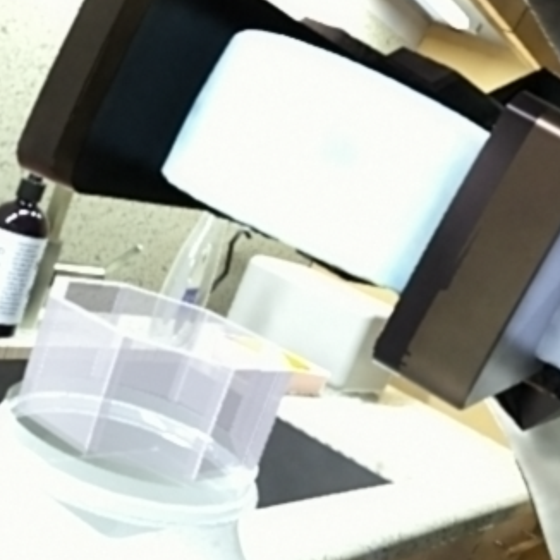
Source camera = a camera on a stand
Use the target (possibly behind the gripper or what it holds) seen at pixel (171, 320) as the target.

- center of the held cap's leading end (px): x=323, y=243

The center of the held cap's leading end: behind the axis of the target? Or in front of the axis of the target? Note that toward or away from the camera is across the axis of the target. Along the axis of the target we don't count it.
in front

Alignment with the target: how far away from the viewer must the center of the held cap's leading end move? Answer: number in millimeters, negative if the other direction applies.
6.1
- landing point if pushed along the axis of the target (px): x=269, y=369
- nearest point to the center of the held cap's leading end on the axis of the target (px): x=219, y=199
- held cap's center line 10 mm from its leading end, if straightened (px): x=369, y=143
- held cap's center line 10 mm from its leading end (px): x=375, y=146
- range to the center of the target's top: 9.1 cm

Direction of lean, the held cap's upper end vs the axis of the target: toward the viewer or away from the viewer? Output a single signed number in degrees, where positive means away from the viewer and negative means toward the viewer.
-1

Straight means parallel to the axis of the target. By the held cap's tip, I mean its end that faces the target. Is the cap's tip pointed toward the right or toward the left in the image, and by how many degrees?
Toward the left, 3°
